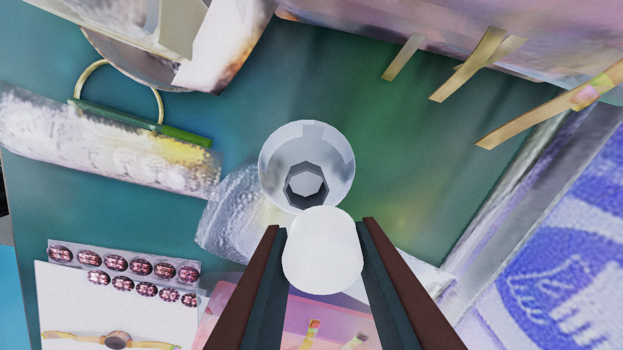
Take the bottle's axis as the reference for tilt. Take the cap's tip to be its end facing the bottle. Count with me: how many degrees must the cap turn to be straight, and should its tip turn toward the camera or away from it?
5 degrees, away from the camera.
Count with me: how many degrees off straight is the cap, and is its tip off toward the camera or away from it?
5 degrees, toward the camera.
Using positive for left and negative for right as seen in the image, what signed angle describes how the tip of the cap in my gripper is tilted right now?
-5°
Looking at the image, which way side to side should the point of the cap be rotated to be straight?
Left
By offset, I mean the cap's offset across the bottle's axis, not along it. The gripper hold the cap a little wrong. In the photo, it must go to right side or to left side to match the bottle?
Left side
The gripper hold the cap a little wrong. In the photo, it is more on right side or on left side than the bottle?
Right side
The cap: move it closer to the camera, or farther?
Closer
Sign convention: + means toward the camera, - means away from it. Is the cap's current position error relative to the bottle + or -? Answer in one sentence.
The error is -.
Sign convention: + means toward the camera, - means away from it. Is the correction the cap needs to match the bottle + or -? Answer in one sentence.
The correction is +.
